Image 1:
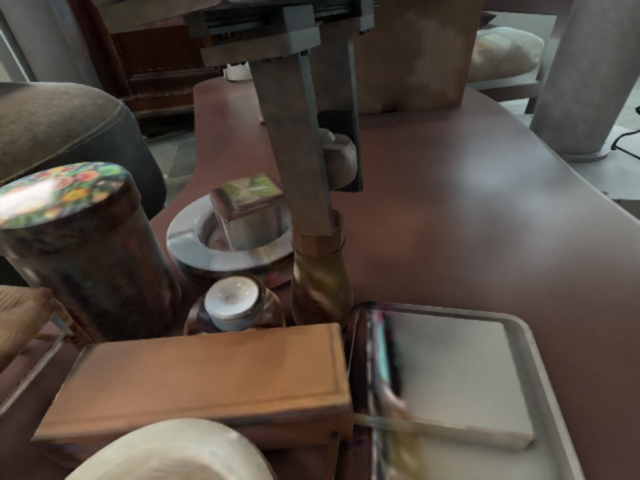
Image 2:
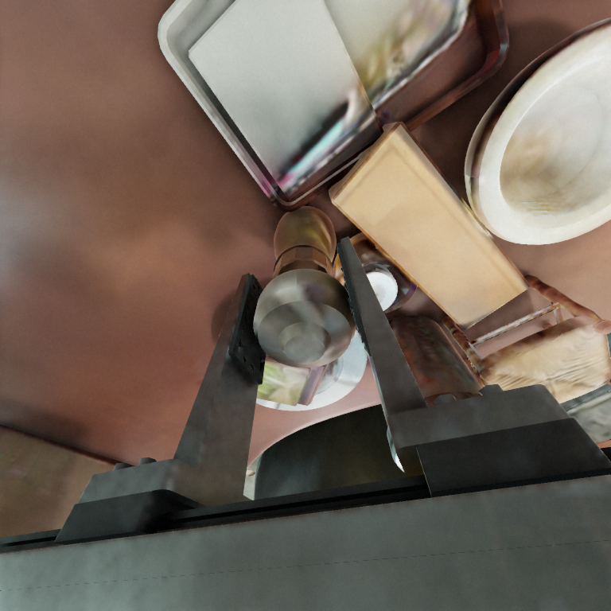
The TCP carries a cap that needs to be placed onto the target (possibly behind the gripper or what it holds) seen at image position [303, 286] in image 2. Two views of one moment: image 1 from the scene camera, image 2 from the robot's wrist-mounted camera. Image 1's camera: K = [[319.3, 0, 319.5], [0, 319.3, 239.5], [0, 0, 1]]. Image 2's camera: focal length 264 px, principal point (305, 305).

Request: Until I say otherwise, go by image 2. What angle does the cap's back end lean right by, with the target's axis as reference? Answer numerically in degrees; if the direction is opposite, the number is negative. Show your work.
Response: Leading end at (304, 307)
20 mm back along its center line: (304, 338)
If it were straight, that would be at (304, 334)
The difference has a component of 0.9 px right
At about 2.52 px/mm, that's 0.9 / 2.52 = 0.4 mm
Its back end leans asin(0.4 / 20) = 1° that way, so its leading end points left
Answer: +1
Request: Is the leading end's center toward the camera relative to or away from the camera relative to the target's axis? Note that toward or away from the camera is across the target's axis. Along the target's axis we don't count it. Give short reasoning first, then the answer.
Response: Image 2: leading end at (304, 307), target at (303, 286)
Image 1: leading end at (321, 177), target at (316, 219)
Let g be the gap along the axis, d the offset away from image 2's camera, and s the offset to the right in image 2
s ≈ 1.3 mm
In image 2 it looks 9.2 mm out along the axis: 0.48 g + 0.88 d - 0.01 s = 9.2
In image 1 it looks 24.6 mm out along the axis: 0.82 g + 0.43 d - 0.37 s = 24.6
Solving: g = 35.2 mm, d = -8.7 mm
Answer: Toward
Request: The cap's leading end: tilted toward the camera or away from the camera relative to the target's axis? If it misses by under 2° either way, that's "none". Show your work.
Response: If it were straight, the cap would be seen about 33° from end-on
It's seen about 38° from end-on
Its back end leans 38 - 33 = 5° away from the camera, so its leading end points toward the camera
Answer: Toward
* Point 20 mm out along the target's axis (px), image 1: (315, 193)
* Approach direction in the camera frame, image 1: [0.05, 0.78, 0.62]
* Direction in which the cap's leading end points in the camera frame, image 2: [0.00, -0.62, 0.79]
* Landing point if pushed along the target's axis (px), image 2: (305, 274)
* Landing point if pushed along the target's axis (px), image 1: (323, 225)
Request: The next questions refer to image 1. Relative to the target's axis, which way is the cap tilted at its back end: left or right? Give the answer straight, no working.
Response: Left
